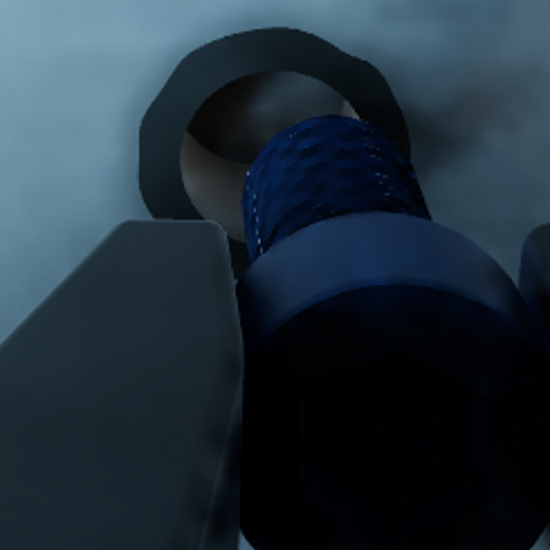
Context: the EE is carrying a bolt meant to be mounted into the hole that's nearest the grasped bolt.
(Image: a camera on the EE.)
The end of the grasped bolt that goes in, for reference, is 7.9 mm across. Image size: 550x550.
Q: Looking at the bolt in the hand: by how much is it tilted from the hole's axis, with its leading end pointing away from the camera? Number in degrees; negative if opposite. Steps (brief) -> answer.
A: If it were straight, the bolt would be seen about 24° from end-on
It's seen about 19° from end-on
Its rear end leans 24 - 19 = 5° nearer to the camera, so its leading end points further from the camera
Final answer: +5
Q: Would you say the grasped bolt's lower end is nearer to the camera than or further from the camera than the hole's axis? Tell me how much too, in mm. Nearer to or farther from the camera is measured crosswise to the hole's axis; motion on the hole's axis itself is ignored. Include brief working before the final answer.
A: Leading end at x=329, y=197, hole at x=274, y=159
Gap along the axis ≈ 5.7 mm
Pushed straight in, it lands at x=317, y=147
Its miss has a component of 2.6 px nearer to the camera
Scale that way ≈ 20.03 px/mm
Offset = 2.6 / 20.03 = 0.1 mm
Final answer: Nearer, 0.1 mm
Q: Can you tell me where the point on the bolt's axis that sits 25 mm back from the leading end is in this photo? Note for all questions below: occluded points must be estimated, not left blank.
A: x=386, y=419
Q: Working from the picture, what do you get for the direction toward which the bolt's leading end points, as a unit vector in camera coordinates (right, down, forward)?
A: [0.01, -0.14, 0.99]
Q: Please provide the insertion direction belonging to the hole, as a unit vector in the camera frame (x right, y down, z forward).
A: [0.00, -0.23, 0.97]
